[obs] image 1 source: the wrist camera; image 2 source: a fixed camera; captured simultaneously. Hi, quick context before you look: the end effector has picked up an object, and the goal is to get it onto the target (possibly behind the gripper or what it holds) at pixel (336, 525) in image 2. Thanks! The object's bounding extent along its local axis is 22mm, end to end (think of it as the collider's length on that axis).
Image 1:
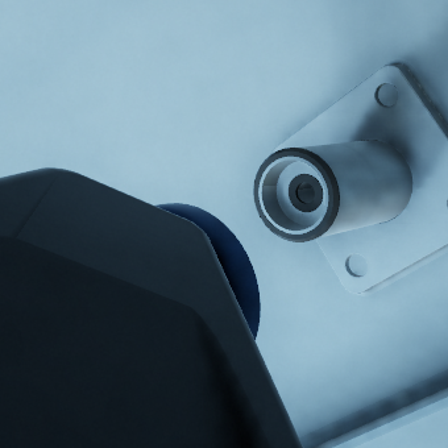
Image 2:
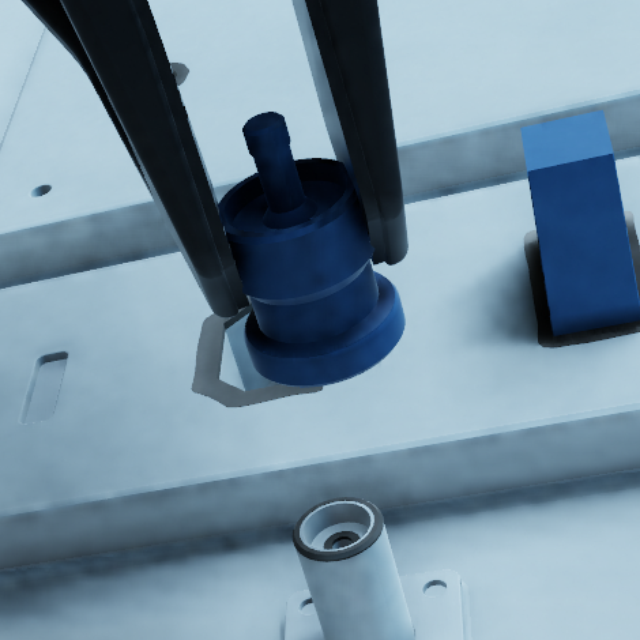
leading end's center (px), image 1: (184, 292)
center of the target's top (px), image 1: (292, 195)
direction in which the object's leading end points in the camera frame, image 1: [0.71, -0.03, 0.70]
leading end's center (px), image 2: (328, 341)
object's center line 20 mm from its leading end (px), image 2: (267, 138)
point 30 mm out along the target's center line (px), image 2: (252, 245)
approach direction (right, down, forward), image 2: [0.30, 0.76, 0.58]
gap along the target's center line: 16.4 mm
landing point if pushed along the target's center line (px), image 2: (368, 484)
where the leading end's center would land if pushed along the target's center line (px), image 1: (297, 261)
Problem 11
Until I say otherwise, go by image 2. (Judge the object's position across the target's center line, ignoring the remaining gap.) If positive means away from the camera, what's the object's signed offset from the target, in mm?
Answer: +4.5 mm
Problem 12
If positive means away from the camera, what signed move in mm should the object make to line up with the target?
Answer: -4.5 mm
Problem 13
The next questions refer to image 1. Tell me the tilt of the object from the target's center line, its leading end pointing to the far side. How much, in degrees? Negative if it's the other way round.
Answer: 1
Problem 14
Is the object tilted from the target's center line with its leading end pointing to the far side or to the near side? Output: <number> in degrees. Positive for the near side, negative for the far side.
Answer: -1
